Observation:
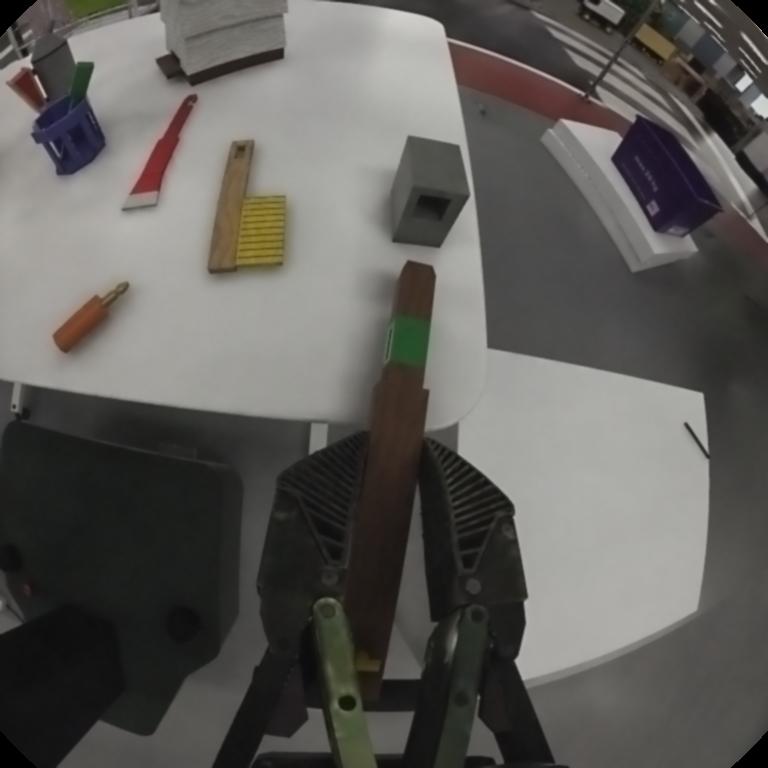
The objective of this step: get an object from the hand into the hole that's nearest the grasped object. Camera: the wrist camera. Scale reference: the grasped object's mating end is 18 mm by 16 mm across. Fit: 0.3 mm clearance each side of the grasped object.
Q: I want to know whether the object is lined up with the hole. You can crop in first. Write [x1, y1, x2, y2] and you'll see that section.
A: [300, 160, 530, 390]
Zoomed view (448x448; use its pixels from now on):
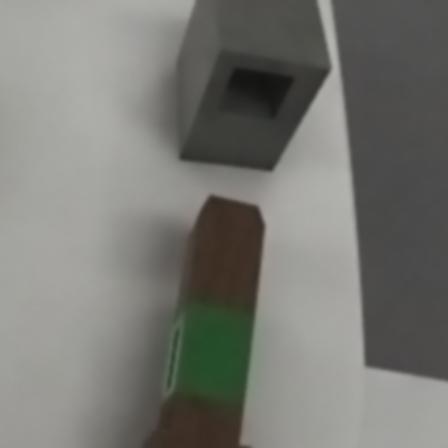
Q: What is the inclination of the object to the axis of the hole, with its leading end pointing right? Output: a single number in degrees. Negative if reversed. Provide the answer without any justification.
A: 9
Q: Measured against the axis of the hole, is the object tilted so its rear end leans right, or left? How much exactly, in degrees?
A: 9 degrees left
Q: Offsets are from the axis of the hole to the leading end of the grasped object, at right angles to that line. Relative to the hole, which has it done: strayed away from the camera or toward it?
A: away
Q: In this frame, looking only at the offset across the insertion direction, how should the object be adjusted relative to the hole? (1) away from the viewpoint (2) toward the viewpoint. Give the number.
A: 2
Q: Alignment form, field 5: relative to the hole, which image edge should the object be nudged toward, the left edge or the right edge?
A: Right edge
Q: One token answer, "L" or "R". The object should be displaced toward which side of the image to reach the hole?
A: R
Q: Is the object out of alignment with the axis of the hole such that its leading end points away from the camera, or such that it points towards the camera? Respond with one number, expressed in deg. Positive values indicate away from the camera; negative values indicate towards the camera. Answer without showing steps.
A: -1
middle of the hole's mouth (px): [255, 94]
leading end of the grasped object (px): [227, 213]
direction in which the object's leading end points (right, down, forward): [0.15, -0.97, 0.20]
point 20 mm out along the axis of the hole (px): [261, 151]
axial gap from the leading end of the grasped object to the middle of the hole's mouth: 34.4 mm
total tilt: 10 degrees
